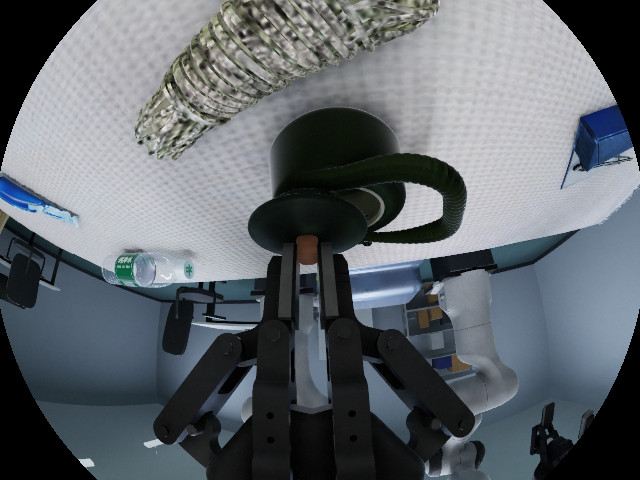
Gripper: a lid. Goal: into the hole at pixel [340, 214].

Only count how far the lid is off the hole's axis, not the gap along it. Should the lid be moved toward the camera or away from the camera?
away from the camera
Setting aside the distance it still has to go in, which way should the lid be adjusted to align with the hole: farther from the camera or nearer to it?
Farther
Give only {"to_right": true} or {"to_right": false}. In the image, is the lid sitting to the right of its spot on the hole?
{"to_right": false}
